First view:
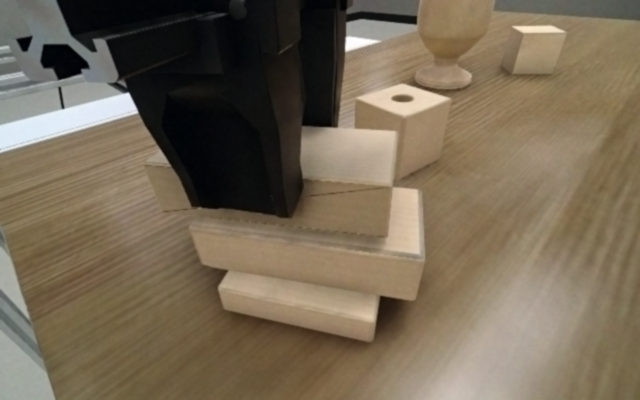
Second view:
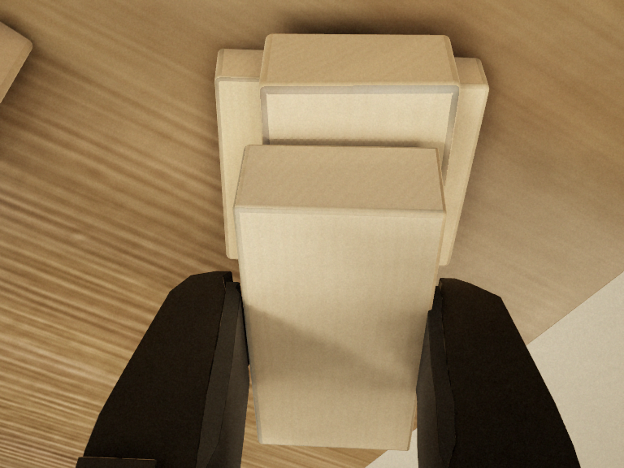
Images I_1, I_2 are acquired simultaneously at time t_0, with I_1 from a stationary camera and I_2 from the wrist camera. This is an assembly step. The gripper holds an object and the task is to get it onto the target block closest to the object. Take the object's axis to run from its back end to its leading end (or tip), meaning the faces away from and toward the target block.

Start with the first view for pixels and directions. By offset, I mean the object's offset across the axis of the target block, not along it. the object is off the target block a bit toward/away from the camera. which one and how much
away, 5.4 mm

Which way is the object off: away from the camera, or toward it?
away

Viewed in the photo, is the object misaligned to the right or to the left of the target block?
Left
